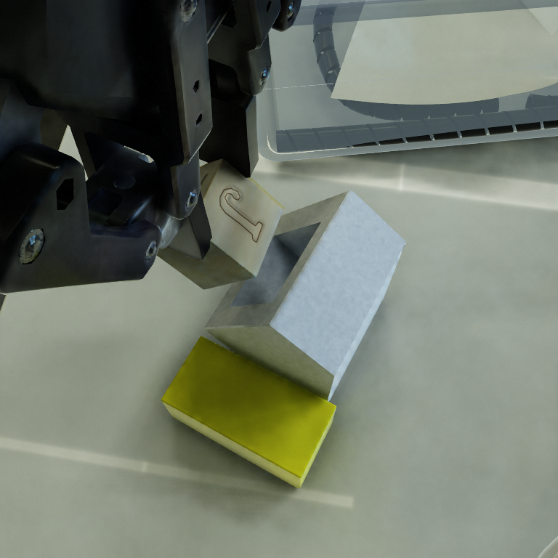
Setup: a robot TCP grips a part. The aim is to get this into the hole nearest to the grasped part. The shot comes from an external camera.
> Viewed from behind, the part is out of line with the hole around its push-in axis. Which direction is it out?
Counterclockwise
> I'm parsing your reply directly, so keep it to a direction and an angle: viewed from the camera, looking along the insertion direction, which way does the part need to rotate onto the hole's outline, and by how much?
clockwise 11.9°
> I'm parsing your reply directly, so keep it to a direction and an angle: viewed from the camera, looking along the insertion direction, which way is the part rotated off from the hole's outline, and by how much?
counterclockwise 11.9°
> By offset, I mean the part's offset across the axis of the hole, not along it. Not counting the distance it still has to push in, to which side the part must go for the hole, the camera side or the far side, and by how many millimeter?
To the far side, 1.9 mm.
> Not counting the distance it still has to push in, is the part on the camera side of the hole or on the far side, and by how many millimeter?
On the camera side, 1.9 mm.
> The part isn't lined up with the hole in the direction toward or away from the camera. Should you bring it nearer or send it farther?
Farther
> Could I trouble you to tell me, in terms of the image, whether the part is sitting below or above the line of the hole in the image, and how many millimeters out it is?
Below, 2.4 mm
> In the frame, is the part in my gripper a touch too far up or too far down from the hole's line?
down
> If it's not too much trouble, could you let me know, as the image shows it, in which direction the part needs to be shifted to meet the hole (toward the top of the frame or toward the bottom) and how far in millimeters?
Toward the top of the frame, 2.4 mm
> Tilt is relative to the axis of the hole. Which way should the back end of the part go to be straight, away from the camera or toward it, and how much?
Away from the camera, 10.4 degrees.
